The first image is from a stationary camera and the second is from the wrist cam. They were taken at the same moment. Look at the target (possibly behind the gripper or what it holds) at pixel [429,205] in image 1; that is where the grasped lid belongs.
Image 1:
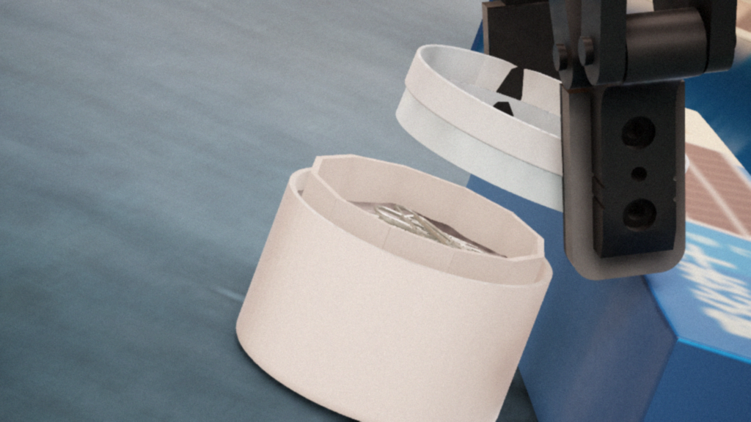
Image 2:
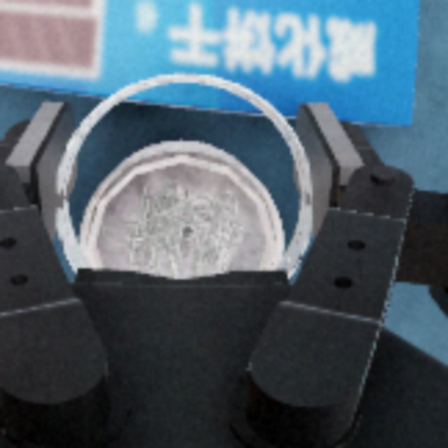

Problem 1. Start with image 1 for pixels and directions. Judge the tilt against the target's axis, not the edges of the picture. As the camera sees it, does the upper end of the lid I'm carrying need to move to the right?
No

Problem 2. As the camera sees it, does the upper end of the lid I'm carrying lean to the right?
Yes

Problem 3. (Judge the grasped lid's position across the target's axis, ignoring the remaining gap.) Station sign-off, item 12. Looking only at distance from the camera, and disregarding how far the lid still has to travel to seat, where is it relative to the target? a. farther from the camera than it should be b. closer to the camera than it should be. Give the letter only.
a

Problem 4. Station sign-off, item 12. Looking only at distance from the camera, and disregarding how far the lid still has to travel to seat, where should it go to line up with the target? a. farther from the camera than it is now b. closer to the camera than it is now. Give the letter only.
b

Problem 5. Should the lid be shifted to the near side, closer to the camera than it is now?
Yes

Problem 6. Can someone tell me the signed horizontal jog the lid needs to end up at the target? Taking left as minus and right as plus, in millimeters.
-15.5 mm
